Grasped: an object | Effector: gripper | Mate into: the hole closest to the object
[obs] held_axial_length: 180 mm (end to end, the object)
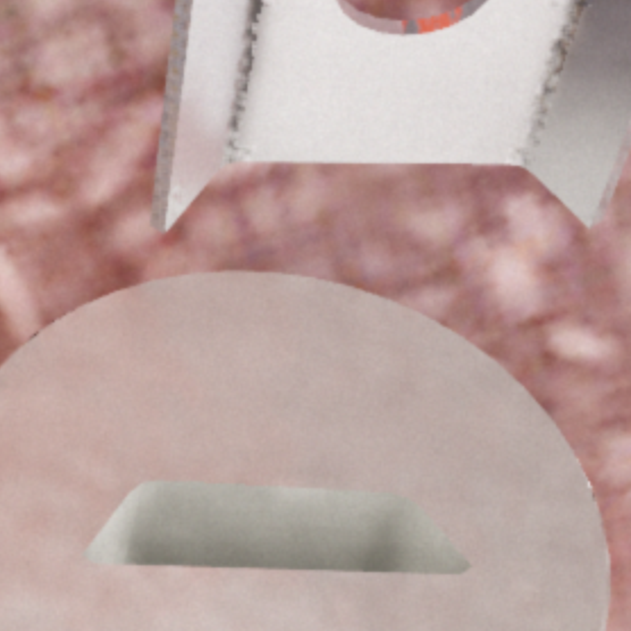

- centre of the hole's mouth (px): (274, 525)
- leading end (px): (371, 188)
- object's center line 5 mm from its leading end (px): (387, 122)
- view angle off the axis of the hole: 36°
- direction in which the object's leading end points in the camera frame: [0.04, 0.45, 0.89]
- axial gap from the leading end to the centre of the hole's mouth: 29 mm
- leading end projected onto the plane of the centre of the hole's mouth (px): (268, 529)
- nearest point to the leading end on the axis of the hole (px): (379, 183)

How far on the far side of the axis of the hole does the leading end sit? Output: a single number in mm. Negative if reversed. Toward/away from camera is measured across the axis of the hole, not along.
0

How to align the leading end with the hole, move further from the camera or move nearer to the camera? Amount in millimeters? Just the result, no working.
0 mm

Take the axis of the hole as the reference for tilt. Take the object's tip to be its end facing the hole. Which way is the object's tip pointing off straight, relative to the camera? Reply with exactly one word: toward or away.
away

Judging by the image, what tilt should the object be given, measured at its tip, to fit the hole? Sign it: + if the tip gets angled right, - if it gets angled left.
-2°
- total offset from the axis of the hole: 0 mm
